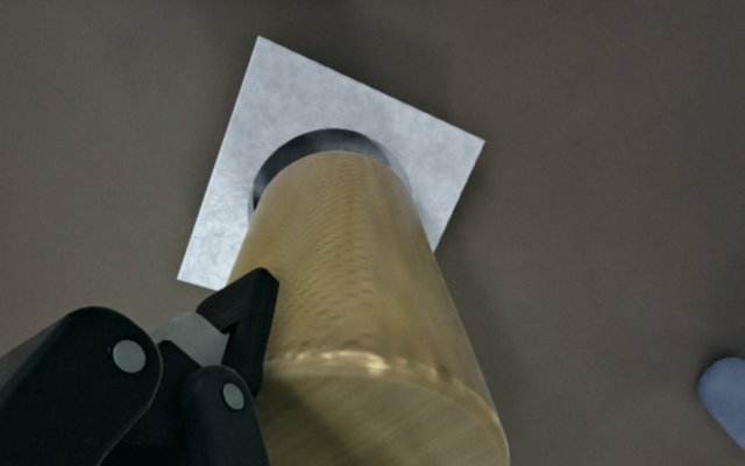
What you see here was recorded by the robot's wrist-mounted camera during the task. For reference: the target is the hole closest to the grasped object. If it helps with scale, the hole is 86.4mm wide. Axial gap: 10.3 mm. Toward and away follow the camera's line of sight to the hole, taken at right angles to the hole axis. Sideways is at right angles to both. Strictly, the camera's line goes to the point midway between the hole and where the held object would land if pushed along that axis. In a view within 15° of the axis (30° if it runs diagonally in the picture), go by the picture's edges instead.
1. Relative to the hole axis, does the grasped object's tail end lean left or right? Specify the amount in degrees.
left, 10°

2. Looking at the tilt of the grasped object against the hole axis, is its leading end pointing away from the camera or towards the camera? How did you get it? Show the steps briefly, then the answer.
Leading end at [337, 228]
50 mm back along its center line: [337, 287]
If it were straight, that would be at [352, 264]
The difference has a component of 16.9 px away from the camera
At about 2.35 px/mm, that's 16.9 / 2.35 = 7.2 mm
Its tail end leans asin(7.2 / 50) = 8° that way, so its leading end points towards the camera
Answer: towards

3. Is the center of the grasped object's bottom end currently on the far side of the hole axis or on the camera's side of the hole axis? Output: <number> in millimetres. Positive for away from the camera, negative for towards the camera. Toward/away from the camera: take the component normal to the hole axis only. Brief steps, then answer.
Leading end at [337, 228], hole at [333, 214]
Gap along the axis ≈ 10.3 mm
Pushed straight in, it lands at [335, 222]
Its miss has a component of 8.6 px away from the camera
Scale that way ≈ 1.86 px/mm
Offset = 8.6 / 1.86 = 4.6 mm
Answer: +4.6
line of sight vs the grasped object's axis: 28°
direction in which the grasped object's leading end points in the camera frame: [-0.07, -0.47, 0.88]
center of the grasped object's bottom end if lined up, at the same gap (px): [335, 219]
